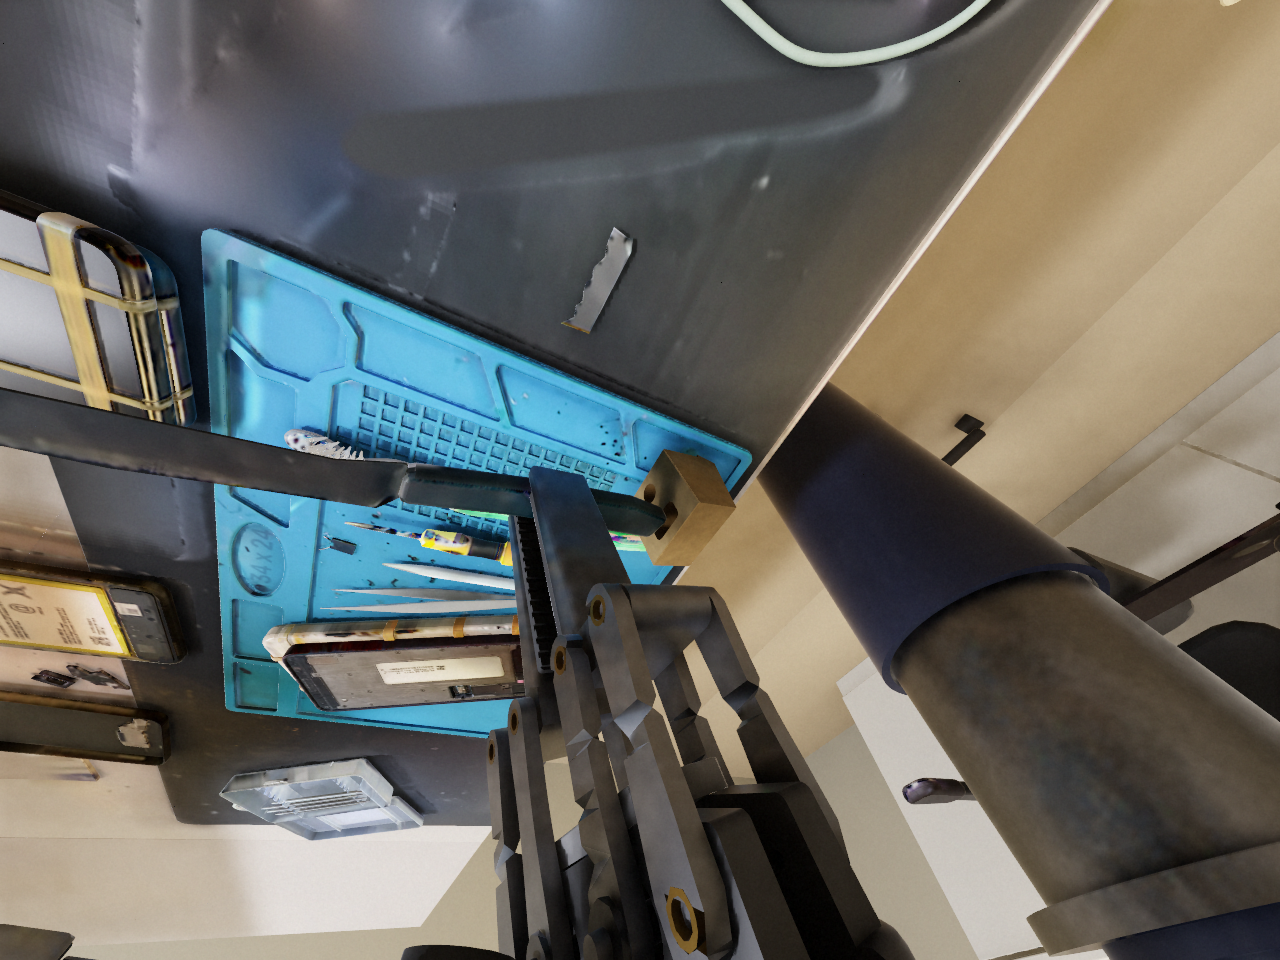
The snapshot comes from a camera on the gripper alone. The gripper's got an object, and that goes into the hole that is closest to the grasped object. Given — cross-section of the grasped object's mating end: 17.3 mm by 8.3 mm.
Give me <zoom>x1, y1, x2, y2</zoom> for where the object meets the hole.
<zoom>570, 450, 700, 580</zoom>
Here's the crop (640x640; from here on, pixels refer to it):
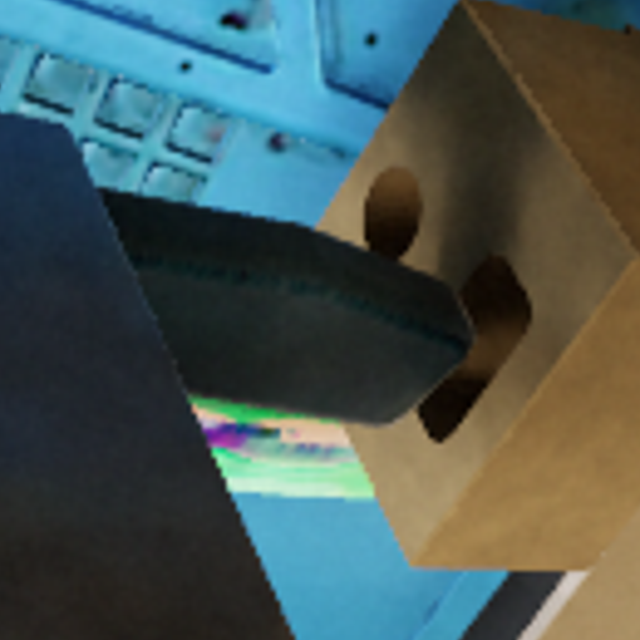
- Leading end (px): (446, 348)
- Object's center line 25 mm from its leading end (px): (213, 309)
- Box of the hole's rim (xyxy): [405, 253, 532, 442]
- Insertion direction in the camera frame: [0.81, 0.14, 0.57]
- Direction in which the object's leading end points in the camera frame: [0.83, 0.19, 0.53]
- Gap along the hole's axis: 3.9 mm
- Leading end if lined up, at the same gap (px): (433, 344)
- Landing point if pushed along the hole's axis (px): (478, 351)

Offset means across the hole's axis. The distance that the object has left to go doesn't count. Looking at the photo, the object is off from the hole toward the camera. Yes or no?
Yes

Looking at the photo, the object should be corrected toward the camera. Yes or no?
No

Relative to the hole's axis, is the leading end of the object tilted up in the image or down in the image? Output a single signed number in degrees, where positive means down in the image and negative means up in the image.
3

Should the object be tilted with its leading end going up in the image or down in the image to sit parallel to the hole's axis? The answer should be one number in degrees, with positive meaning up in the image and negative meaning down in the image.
3
